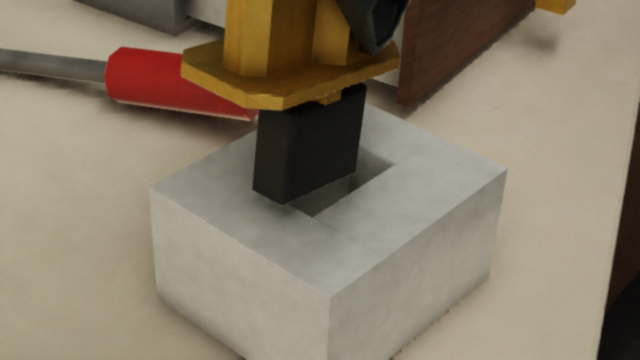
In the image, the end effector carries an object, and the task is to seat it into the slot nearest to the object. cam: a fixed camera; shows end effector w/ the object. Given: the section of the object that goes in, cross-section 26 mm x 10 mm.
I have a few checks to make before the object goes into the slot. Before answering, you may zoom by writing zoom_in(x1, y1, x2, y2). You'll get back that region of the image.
zoom_in(120, 0, 470, 350)
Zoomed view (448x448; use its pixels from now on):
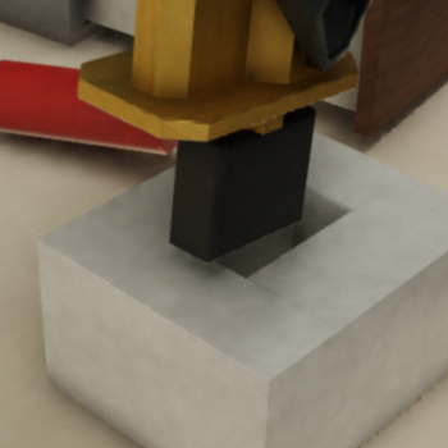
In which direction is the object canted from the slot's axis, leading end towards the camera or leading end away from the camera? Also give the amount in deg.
Towards, 6°
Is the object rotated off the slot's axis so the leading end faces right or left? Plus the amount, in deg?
Left, 4°
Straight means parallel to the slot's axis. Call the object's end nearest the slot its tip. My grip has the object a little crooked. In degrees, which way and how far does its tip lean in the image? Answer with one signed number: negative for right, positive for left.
4°
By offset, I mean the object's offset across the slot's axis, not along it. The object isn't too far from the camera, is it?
No, it isn't.
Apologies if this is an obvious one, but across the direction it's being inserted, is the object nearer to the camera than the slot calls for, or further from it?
nearer
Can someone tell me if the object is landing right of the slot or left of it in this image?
It's landing left of it.
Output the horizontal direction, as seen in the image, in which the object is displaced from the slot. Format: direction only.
left
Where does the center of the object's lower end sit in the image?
(236, 233)
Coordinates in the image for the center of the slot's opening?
(272, 226)
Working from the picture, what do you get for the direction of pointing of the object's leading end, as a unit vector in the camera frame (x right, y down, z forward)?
[-0.10, 0.87, 0.48]
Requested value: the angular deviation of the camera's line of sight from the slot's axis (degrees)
56°
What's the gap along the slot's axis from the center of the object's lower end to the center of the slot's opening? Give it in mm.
3.5 mm
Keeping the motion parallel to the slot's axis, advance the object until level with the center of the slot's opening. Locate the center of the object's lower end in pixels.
(235, 249)
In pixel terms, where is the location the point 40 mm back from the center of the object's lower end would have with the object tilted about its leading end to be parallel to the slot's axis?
(242, 29)
